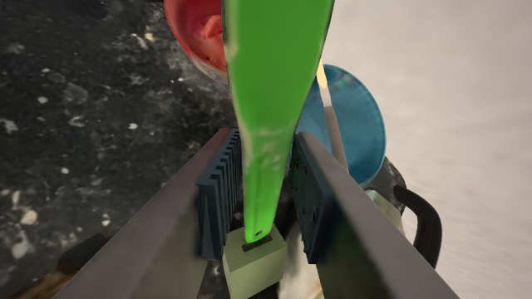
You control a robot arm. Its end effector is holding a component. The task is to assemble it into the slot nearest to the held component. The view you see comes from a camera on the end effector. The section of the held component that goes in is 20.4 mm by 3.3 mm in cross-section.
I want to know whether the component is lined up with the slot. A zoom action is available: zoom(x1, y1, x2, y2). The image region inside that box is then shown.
zoom(190, 130, 320, 260)
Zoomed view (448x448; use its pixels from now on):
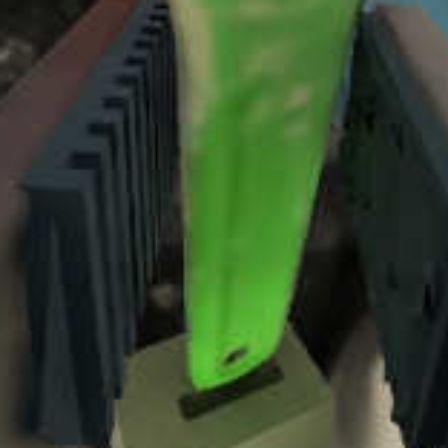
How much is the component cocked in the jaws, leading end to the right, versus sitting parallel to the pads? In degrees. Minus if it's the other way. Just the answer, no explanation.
-2
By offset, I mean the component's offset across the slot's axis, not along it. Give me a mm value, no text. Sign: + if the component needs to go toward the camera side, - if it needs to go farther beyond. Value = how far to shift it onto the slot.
2.0
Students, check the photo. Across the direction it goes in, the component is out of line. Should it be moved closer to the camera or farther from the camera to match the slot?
Closer
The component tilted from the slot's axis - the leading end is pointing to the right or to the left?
Left
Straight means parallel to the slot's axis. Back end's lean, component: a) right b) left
a
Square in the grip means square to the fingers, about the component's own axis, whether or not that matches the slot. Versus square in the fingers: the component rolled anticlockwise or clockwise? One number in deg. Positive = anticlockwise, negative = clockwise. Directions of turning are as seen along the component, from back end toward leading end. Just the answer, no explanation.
+29
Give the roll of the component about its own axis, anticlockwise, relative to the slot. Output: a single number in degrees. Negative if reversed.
+2
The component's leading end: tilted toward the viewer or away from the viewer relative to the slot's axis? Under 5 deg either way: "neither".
Away
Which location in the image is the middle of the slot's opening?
(232, 388)
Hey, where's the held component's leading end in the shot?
(234, 371)
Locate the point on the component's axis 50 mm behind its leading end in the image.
(250, 233)
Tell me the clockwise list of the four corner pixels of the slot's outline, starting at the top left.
(176, 398), (274, 357), (286, 378), (184, 422)
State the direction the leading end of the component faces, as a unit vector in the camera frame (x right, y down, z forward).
[-0.08, 0.76, 0.64]
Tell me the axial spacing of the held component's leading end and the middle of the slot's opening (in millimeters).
2.7 mm
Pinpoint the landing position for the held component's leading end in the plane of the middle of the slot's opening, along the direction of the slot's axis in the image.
(234, 379)
